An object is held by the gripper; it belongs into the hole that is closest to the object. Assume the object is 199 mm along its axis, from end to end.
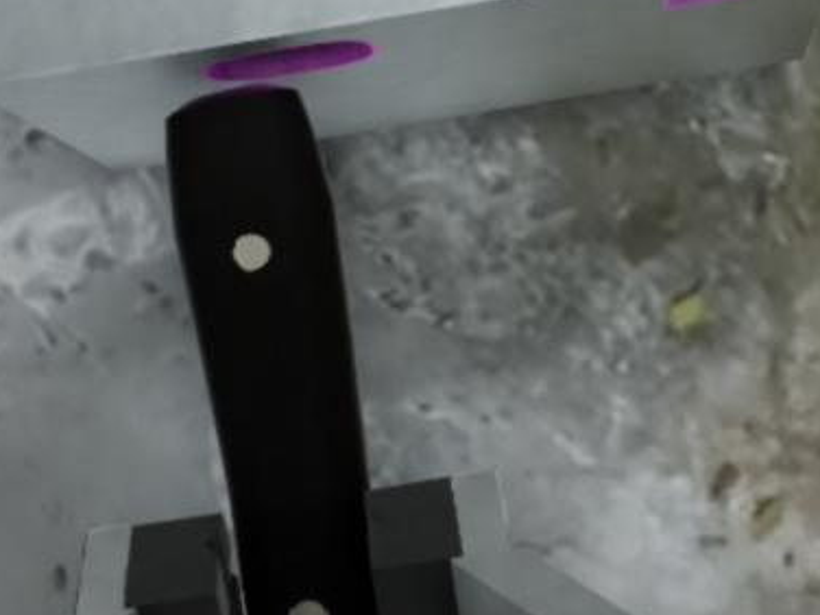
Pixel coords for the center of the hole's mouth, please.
(289, 61)
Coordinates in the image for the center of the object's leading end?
(236, 90)
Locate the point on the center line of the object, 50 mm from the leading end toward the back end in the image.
(297, 529)
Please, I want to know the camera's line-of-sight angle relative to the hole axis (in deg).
77°
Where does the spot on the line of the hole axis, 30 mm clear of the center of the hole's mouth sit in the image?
(324, 320)
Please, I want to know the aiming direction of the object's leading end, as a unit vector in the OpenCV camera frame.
[-0.15, -0.98, 0.14]
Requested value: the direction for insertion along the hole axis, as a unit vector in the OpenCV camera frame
[-0.14, -0.98, 0.16]
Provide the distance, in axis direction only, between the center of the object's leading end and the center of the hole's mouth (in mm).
2.5 mm
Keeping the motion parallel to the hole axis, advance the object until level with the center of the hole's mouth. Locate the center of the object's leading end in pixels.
(233, 69)
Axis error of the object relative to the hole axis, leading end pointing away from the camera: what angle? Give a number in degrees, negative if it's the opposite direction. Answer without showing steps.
-1
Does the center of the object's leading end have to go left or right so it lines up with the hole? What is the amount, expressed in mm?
right, 6.4 mm
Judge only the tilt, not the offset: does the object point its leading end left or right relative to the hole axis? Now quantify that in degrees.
0°
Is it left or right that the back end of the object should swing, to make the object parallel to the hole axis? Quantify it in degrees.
0°
